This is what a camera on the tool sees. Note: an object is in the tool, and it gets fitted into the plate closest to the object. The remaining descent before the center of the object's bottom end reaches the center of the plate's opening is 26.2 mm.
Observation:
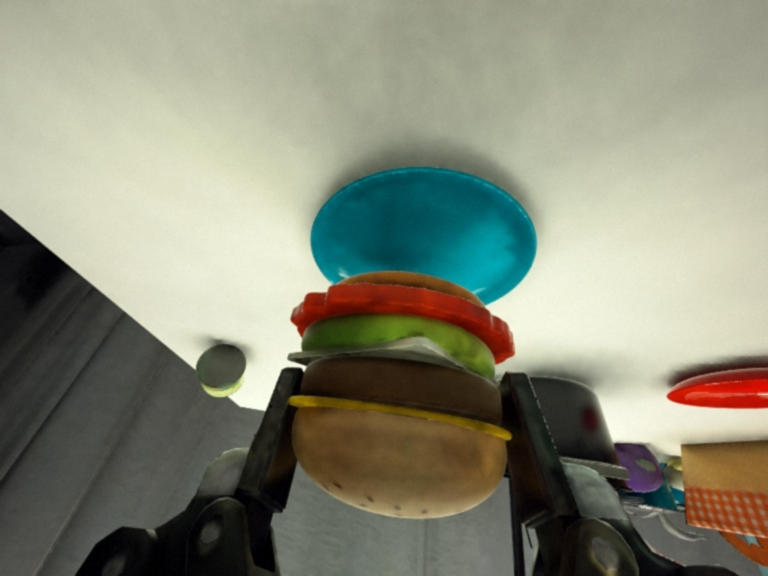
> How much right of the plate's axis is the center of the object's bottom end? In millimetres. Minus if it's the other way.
-4.8

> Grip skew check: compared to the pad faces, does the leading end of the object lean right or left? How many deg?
5° right

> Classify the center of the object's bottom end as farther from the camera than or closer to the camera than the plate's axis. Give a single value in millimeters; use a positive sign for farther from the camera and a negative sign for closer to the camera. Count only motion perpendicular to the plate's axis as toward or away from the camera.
-4.4

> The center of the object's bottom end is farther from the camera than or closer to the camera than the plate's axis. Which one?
closer

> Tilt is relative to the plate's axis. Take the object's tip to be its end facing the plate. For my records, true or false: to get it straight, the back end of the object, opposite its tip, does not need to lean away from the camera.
True
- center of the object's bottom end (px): [403, 307]
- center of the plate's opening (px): [418, 265]
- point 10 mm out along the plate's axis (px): [417, 282]
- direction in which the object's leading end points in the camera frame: [0.12, -0.88, 0.46]
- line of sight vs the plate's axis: 51°
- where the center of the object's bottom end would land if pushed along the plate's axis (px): [408, 258]
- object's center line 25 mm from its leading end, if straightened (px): [397, 367]
